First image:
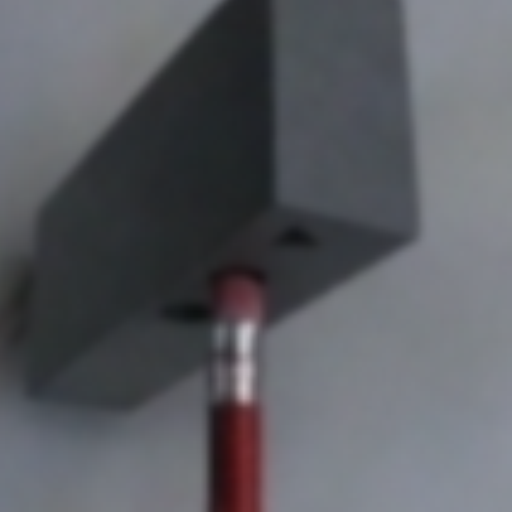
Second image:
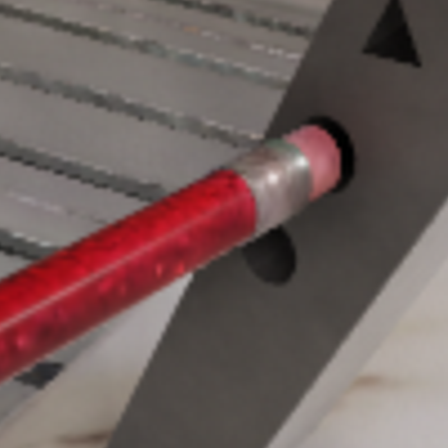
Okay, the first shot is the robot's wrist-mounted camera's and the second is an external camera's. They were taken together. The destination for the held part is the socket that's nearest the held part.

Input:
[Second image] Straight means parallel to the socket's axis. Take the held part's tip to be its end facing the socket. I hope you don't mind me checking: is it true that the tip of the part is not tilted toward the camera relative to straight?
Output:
Yes
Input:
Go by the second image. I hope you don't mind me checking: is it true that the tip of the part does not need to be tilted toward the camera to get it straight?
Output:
No
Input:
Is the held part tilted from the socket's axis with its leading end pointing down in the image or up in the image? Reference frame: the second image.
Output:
down
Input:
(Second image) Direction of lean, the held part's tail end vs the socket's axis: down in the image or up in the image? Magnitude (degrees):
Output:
up, 3 degrees
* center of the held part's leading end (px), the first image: [235, 284]
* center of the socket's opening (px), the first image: [237, 278]
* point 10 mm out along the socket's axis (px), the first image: [237, 343]
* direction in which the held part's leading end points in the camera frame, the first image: [-0.01, -0.94, 0.33]
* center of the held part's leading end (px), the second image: [319, 157]
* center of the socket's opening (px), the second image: [324, 155]
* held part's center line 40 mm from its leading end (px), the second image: [109, 272]
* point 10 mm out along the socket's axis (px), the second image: [280, 186]
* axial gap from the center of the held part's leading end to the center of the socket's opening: 0.9 mm
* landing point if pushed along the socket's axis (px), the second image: [323, 155]
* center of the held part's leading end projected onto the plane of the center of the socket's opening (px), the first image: [235, 278]
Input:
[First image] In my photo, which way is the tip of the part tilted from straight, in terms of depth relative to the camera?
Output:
Away from the camera
